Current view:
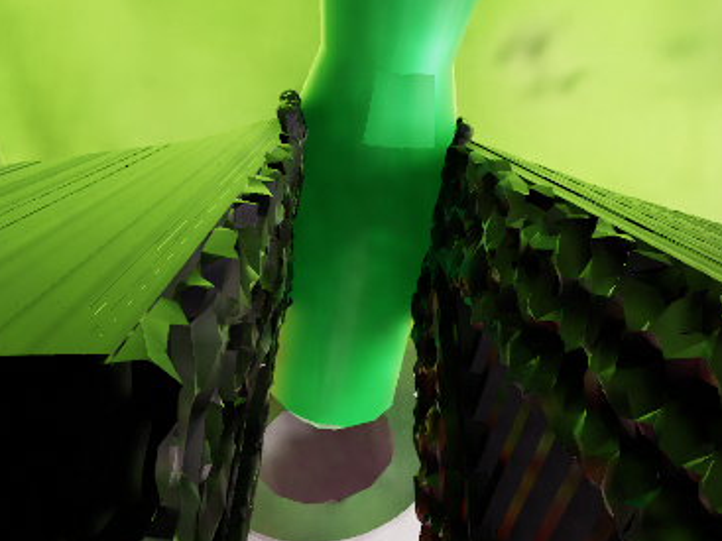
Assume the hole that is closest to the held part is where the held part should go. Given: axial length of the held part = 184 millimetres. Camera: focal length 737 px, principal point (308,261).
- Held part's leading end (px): (327,401)
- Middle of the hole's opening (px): (324,446)
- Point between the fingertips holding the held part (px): (363,174)
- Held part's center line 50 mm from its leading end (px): (385,59)
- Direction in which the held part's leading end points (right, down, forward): [-0.11, 0.83, 0.54]
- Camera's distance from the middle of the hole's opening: 10.5 cm
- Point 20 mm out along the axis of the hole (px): (300,331)
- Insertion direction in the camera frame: [0.16, 0.84, 0.51]
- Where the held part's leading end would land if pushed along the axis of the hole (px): (329,414)
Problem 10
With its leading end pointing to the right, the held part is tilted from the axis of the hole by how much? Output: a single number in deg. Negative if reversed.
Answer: -15
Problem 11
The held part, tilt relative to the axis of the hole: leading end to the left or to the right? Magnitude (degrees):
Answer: Left, 15 degrees
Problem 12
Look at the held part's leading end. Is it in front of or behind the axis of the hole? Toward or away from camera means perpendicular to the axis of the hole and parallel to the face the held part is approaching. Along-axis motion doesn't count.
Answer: Behind
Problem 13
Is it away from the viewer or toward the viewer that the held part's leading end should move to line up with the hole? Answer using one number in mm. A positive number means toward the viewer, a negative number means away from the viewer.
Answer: +6.1
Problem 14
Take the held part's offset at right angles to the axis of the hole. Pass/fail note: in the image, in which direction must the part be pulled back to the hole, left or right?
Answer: Left
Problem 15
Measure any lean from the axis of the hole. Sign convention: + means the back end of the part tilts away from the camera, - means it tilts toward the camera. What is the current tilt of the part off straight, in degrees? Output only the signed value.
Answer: -4
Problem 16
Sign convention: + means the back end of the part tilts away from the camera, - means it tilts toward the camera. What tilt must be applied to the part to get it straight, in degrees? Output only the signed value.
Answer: +4
